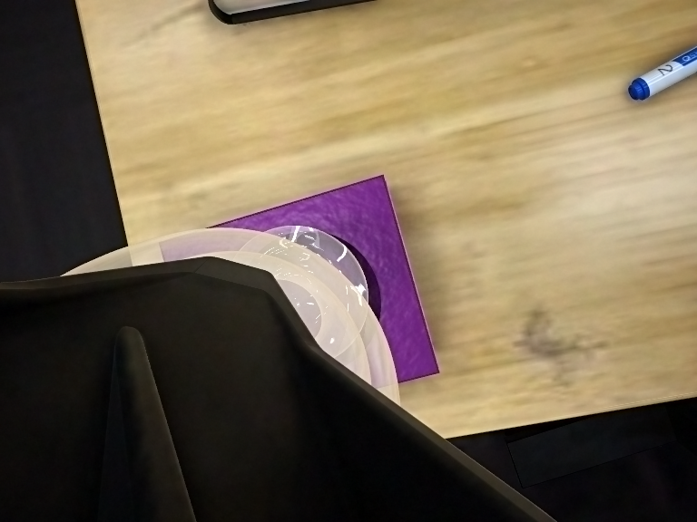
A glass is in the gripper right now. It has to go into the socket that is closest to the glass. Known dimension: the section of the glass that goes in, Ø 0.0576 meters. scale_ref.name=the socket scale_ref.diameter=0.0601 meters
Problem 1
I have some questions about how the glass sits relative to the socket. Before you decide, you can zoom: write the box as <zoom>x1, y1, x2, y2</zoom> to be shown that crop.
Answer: <zoom>160, 90, 480, 410</zoom>
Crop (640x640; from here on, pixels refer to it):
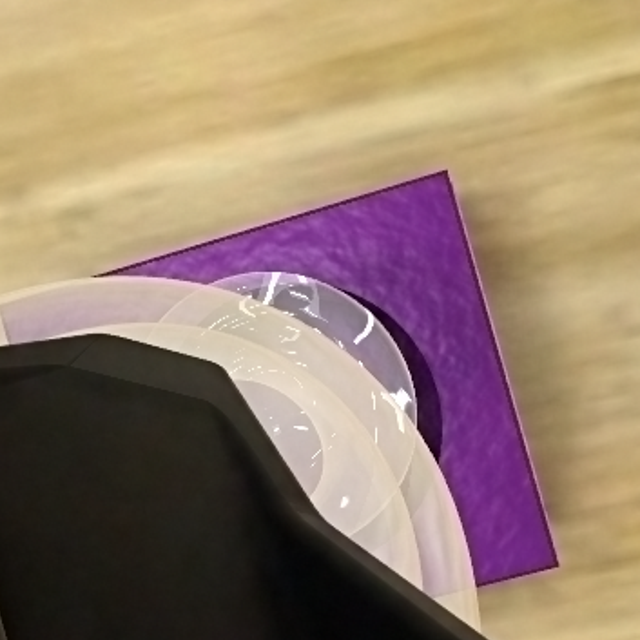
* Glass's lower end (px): [274, 412]
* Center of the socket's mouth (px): [297, 426]
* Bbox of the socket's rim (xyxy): [158, 282, 442, 570]
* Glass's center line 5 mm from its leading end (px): [269, 420]
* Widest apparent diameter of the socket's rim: 289 px
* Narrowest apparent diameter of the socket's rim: 282 px
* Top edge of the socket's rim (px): [297, 282]
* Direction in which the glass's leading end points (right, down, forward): [0.11, -0.23, 0.97]
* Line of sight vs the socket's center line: 13°

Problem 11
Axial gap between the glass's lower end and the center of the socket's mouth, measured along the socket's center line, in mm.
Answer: Unclear when looking along the axis: roughly 3 to 25 mm. A side view would settle it.
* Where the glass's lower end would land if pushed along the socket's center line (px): [283, 408]
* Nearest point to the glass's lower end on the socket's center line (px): [289, 431]

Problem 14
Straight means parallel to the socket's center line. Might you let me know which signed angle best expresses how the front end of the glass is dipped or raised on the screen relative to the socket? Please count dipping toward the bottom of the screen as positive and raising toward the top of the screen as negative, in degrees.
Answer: -12°

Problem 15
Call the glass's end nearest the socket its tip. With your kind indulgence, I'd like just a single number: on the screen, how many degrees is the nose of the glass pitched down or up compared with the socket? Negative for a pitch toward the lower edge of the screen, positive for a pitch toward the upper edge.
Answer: +12°

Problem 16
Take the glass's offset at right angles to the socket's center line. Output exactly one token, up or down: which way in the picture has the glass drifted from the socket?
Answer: up

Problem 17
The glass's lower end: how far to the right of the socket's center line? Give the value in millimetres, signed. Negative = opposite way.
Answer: -3.1
